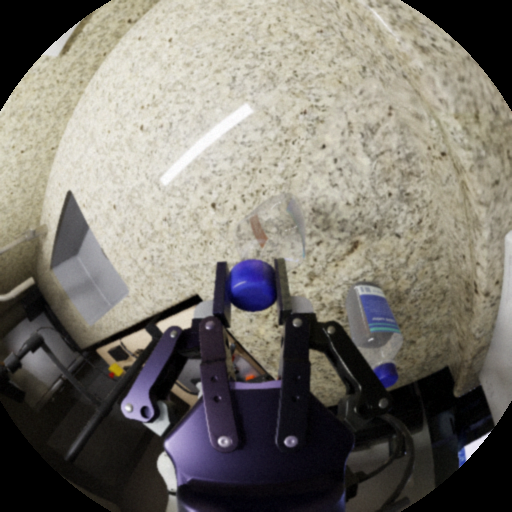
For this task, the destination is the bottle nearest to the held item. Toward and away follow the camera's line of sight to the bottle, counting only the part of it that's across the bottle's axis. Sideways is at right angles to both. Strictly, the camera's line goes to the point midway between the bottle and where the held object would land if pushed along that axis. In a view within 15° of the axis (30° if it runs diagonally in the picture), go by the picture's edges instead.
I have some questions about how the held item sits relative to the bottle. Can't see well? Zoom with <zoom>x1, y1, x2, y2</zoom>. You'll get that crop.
<zoom>210, 200, 310, 300</zoom>
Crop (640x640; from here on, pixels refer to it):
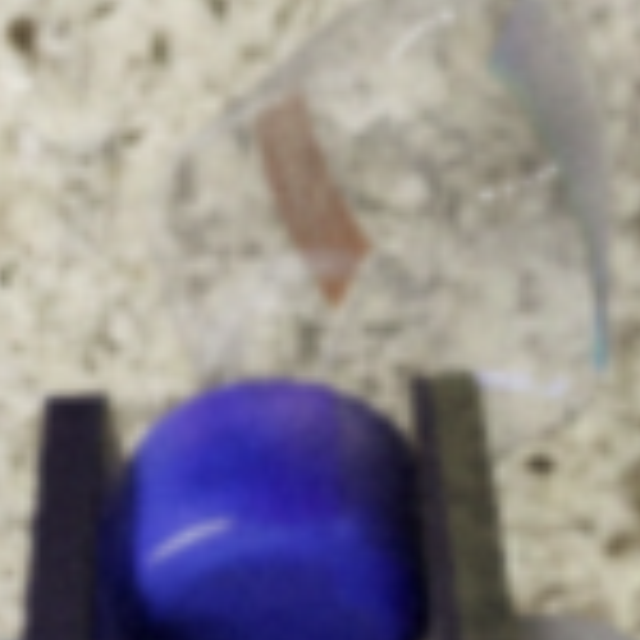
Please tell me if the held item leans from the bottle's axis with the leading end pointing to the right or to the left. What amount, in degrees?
18 deg left
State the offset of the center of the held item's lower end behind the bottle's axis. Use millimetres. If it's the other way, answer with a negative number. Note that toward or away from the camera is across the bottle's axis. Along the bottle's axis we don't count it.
-0.4
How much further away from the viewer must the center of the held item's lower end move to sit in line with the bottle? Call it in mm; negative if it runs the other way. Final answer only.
0.4
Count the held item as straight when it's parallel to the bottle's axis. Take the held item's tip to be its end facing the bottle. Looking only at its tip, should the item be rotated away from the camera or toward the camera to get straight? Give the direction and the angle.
Away from the camera, 7°
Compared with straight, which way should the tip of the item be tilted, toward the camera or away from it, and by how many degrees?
Away from the camera, 7°
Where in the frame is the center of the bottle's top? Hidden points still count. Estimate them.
(326, 386)
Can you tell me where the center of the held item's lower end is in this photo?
(274, 492)
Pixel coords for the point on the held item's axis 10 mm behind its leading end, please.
(275, 564)
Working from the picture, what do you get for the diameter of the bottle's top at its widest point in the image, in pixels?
248
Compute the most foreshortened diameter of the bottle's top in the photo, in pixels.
218
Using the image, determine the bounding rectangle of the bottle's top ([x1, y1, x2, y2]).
[207, 270, 449, 494]
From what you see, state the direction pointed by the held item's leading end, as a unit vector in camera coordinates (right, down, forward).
[-0.02, -0.62, 0.78]
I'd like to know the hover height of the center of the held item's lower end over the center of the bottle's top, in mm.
25.9
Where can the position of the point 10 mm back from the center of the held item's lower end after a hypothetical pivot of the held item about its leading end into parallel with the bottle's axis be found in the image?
(249, 544)
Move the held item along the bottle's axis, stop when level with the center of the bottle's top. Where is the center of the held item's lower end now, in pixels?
(327, 383)
